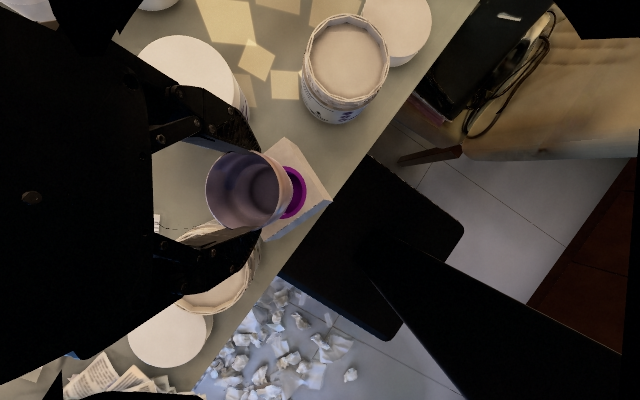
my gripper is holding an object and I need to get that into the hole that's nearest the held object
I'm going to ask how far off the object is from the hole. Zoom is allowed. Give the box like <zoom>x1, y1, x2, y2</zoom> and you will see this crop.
<zoom>200, 150, 310, 260</zoom>
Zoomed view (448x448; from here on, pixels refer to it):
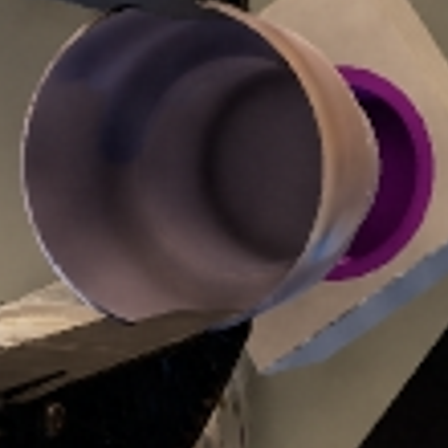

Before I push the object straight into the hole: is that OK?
Not yet. Tilt the object's tail end 5° up in the image and 7° away from the camera, pivoting on its leading end. Then slide it straight in.

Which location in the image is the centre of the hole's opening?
(333, 172)

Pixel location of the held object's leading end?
(291, 165)

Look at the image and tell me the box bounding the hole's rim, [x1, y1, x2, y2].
[253, 83, 417, 263]

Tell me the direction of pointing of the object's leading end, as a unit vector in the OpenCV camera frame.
[0.20, -0.05, 0.98]

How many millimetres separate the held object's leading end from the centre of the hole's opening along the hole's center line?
21 mm

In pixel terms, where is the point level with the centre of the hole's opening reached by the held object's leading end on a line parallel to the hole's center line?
(331, 172)
